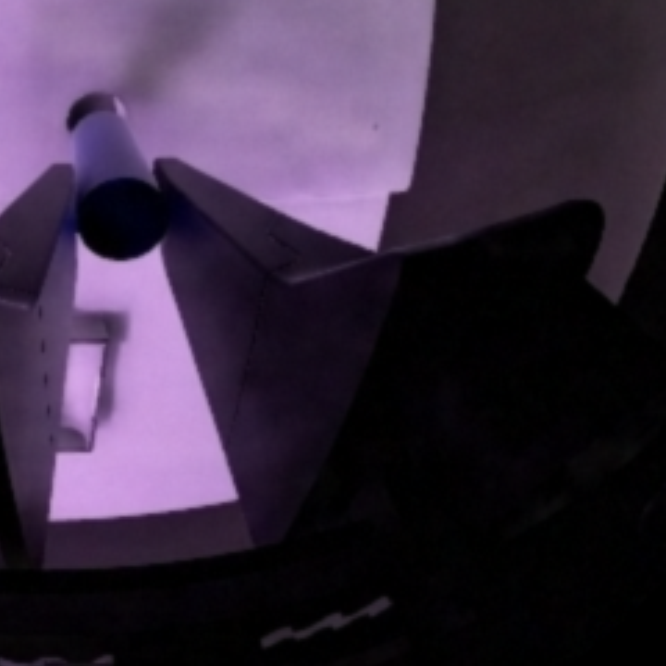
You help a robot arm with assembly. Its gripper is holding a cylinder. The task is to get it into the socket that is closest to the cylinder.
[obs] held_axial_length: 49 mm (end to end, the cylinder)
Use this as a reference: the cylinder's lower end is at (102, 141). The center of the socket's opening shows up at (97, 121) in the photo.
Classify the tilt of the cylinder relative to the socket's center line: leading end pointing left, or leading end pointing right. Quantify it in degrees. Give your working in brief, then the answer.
Leading end at (102, 141)
30 mm back along its center line: (113, 181)
If it were straight, that would be at (129, 178)
The difference has a component of 16.6 px left
At about 4.89 px/mm, that's 16.6 / 4.89 = 3.4 mm
Its rear end leans asin(3.4 / 30) = 7° that way, so its leading end points right
Final answer: right, 7°
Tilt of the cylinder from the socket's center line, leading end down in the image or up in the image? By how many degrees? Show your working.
Leading end at (102, 141)
30 mm back along its center line: (113, 181)
If it were straight, that would be at (129, 178)
The difference has a component of 2.5 px down in the image
At about 4.67 px/mm, that's 2.5 / 4.67 = 0.5 mm
Its rear end leans asin(0.5 / 30) = 1° that way, so its leading end points up in the image
Final answer: up, 1°
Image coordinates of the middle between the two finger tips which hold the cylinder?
(107, 186)
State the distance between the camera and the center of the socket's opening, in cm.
15.8 cm
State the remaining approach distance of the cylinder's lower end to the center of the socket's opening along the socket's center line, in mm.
Hard to tell from this far: about 8 to 25 mm. A closer look would help.
